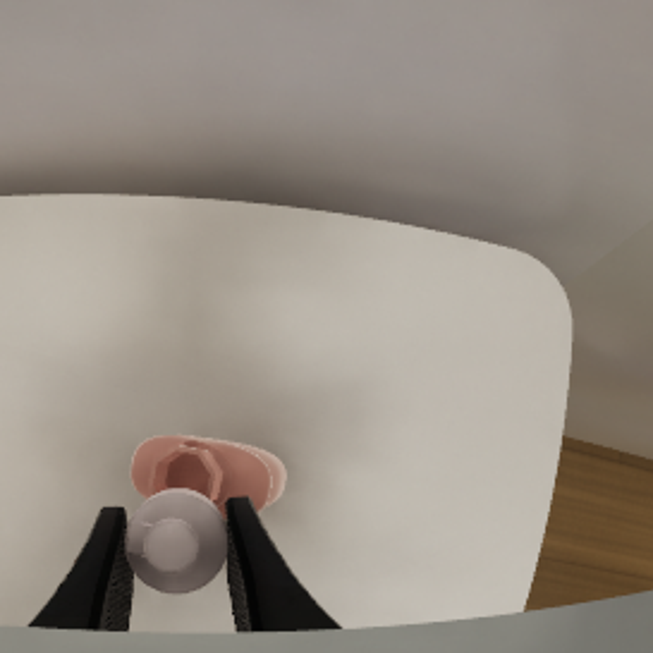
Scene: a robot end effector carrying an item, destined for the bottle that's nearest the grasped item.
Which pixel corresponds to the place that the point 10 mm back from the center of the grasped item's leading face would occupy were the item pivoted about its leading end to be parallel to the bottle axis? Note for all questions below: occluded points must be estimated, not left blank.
(169, 540)

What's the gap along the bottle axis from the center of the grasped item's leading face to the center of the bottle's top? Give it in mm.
Unclear from nearly end-on: roughly 0 to 15 mm. A side view would settle it.

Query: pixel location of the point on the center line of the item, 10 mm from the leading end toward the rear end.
(176, 541)

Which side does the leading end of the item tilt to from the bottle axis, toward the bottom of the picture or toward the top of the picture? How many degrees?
1.8 degrees up

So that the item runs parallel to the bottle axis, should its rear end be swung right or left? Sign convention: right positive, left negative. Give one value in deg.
-11.0

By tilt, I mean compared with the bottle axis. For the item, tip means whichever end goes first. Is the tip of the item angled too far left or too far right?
Too far left

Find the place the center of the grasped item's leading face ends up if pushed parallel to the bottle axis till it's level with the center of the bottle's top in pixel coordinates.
(188, 529)

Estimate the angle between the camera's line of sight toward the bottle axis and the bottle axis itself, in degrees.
13.9

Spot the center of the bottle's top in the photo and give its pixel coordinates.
(181, 479)

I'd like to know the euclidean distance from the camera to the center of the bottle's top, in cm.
15.6 cm

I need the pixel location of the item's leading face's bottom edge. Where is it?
(178, 580)

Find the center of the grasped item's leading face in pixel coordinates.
(178, 534)

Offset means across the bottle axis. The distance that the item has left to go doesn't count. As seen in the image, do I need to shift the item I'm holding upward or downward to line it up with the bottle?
upward
